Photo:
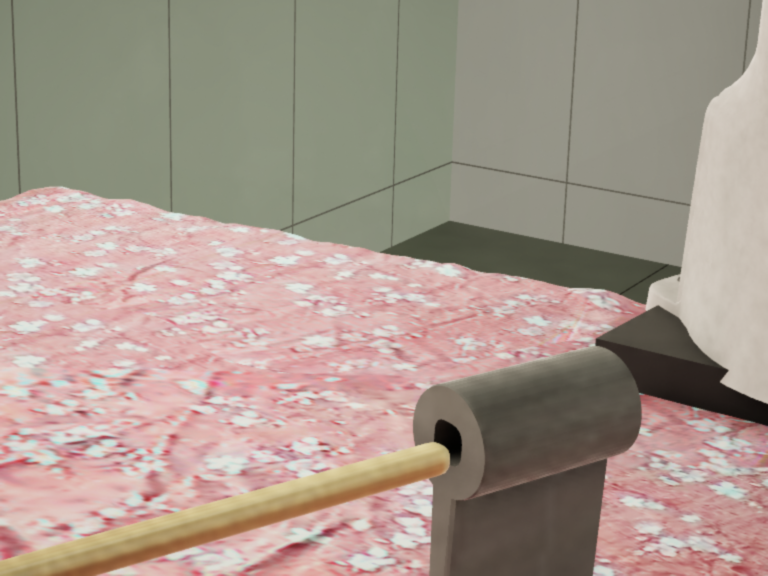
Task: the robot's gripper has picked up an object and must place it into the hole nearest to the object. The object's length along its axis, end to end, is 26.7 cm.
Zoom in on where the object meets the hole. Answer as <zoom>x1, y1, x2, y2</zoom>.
<zoom>340, 290, 610, 560</zoom>
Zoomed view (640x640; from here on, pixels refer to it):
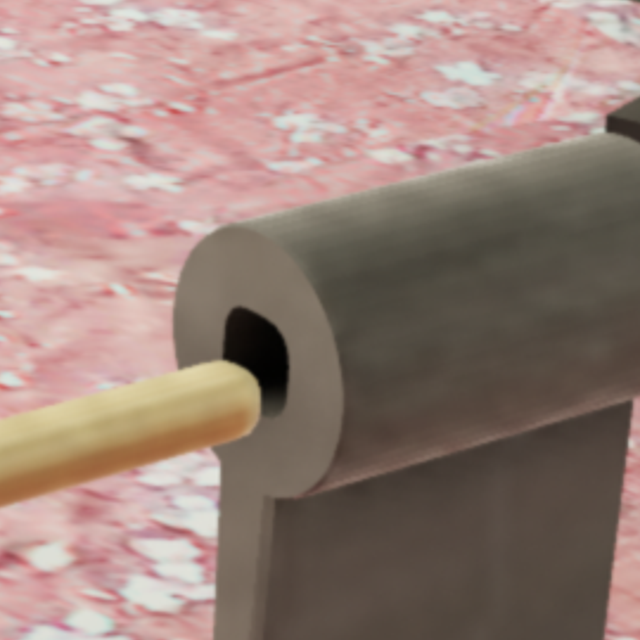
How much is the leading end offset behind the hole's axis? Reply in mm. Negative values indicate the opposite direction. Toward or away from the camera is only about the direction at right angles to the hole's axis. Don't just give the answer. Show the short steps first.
Leading end at (249,393), hole at (255,362)
Gap along the axis ≈ 8.4 mm
Pushed straight in, it lands at (319,373)
Its miss has a component of 58.5 px toward the viewer
Scale that way ≈ 6.11 px/mm
Offset = 58.5 / 6.11 = 9.6 mm
So: -9.6
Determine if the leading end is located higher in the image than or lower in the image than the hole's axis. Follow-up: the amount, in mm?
2.6 mm lower
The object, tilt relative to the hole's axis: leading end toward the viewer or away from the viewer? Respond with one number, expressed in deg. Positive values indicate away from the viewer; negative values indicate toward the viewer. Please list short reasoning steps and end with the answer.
Leading end at (249,393)
20 mm back along its center line: (73,442)
If it were straight, that would be at (74,441)
The difference has a component of 0.5 px away from the viewer
At about 5.94 px/mm, that's 0.5 / 5.94 = 0.1 mm
Its back end leans asin(0.1 / 20) = 0° that way
So: 0
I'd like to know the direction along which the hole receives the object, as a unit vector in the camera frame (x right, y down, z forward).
[0.81, -0.16, 0.56]
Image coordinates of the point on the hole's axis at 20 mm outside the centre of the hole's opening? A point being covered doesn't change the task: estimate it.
(86,408)
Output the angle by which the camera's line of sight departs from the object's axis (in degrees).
55
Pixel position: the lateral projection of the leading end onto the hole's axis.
(185,381)
